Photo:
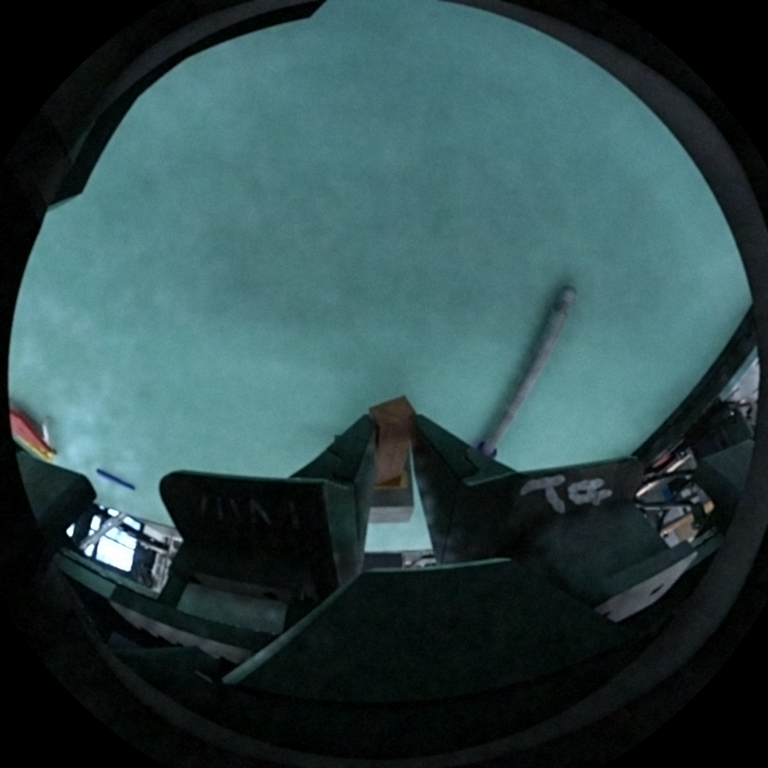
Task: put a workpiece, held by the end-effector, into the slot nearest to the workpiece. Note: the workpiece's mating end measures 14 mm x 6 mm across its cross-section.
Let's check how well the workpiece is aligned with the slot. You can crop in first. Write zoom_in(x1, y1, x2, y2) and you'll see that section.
zoom_in(320, 420, 420, 520)
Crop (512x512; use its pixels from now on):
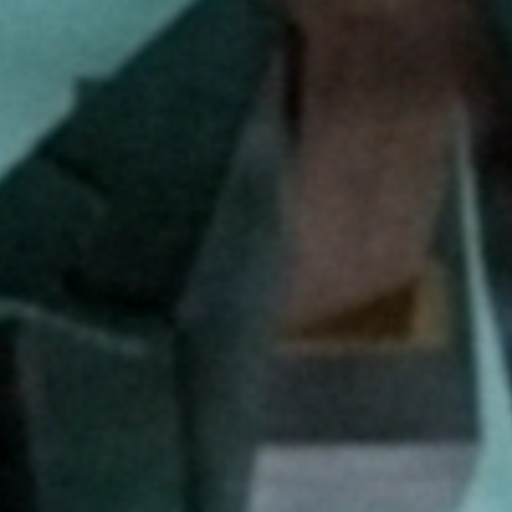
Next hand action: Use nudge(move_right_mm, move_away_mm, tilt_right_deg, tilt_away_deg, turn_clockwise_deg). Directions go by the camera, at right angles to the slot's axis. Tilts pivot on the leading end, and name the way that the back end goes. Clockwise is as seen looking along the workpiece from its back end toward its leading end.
nudge(0.0, 0.4, 0, 0, 24)
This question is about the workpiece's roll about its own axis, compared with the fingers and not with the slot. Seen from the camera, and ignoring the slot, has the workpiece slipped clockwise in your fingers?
No
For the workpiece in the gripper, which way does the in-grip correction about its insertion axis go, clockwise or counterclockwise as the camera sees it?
clockwise
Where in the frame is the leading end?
x=347, y=290
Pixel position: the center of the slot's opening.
x=345, y=305
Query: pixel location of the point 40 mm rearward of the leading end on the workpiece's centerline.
x=363, y=63
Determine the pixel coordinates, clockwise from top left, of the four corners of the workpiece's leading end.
x=271, y=302, x=404, y=247, x=422, y=278, x=287, y=334
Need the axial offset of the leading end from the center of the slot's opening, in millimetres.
4.3 mm
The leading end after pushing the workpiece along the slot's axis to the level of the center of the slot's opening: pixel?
x=345, y=309
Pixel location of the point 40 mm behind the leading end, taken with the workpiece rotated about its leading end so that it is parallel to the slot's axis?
x=364, y=64
